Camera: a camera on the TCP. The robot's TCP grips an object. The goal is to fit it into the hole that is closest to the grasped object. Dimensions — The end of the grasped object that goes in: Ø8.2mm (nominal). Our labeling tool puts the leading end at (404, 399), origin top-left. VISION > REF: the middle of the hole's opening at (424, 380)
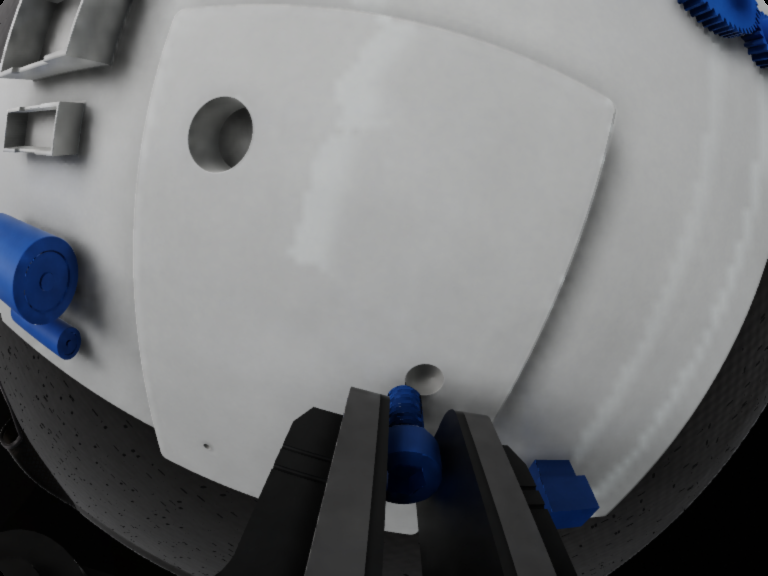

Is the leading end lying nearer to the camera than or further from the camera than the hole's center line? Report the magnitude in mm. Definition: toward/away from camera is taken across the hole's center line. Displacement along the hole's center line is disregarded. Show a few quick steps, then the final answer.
Leading end at (404, 399), hole at (424, 380)
Gap along the axis ≈ 2.1 mm
Pushed straight in, it lands at (404, 394)
Its miss has a component of 13.1 px further from the camera
Scale that way ≈ 3.28 px/mm
Offset = 13.1 / 3.28 = 4.0 mm
=> 4.0 mm further
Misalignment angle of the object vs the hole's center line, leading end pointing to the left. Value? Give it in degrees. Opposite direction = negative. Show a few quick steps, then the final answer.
Leading end at (404, 399)
20 mm back along its center line: (404, 450)
If it were straight, that would be at (402, 463)
The difference has a component of 2.3 px to the right
At about 5.34 px/mm, that's 2.3 / 5.34 = 0.4 mm
Its back end leans asin(0.4 / 20) = 1° that way, so its leading end points to the left
=> 1
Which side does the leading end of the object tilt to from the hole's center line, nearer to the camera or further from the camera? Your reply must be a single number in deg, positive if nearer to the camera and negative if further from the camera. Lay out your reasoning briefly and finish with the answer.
If it were straight, the object would be seen about 39° from end-on
It's seen about 29° from end-on
Its back end leans 39 - 29 = 10° nearer to the camera, so its leading end points further from the camera
=> -10
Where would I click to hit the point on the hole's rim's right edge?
(443, 379)
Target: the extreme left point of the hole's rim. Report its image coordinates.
(405, 381)
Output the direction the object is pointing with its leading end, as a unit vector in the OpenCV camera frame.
[0.05, -0.17, 0.98]
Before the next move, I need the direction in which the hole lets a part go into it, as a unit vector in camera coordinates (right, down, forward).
[0.07, -0.34, 0.94]
